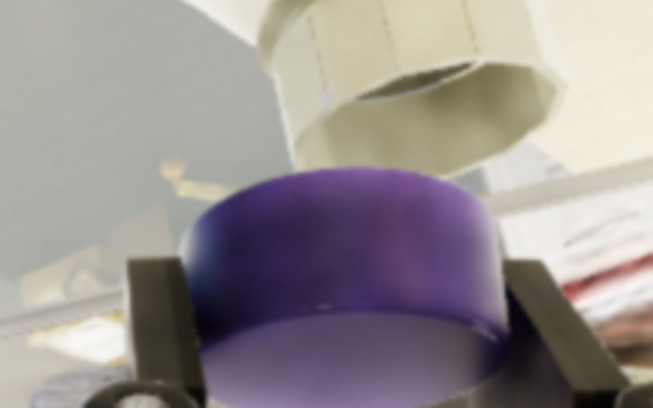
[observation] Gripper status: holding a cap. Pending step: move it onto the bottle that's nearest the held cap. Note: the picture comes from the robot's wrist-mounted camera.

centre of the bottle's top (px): [427, 130]
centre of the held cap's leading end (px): [332, 242]
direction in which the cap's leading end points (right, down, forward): [-0.01, -0.93, 0.37]
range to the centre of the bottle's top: 17.6 cm
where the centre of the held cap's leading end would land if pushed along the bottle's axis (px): [312, 154]
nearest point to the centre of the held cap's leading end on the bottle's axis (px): [450, 219]
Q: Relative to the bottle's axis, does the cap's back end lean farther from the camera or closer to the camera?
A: closer
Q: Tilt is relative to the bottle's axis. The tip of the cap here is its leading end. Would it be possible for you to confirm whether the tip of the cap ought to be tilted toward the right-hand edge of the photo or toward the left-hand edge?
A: It ought to be tilted toward the left-hand edge.
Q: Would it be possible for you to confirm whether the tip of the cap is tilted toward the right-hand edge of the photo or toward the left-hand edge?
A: It is tilted toward the right-hand edge.
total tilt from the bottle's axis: 8°
